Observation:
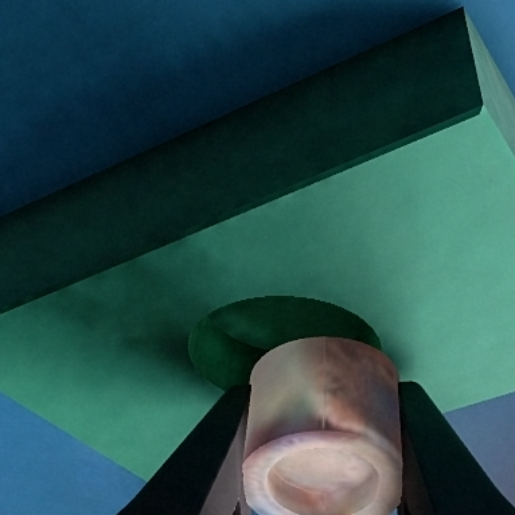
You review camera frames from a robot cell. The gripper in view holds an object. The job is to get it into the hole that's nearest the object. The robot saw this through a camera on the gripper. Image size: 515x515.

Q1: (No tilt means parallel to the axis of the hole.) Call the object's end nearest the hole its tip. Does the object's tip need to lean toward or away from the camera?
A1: It needs to lean toward the camera.

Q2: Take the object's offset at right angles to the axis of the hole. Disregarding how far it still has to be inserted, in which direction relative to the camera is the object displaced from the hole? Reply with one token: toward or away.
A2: away

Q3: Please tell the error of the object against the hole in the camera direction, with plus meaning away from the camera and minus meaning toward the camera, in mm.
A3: +5.6 mm

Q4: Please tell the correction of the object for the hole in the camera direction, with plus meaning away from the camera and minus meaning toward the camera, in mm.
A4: -5.6 mm

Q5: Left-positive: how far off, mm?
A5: -6.0 mm
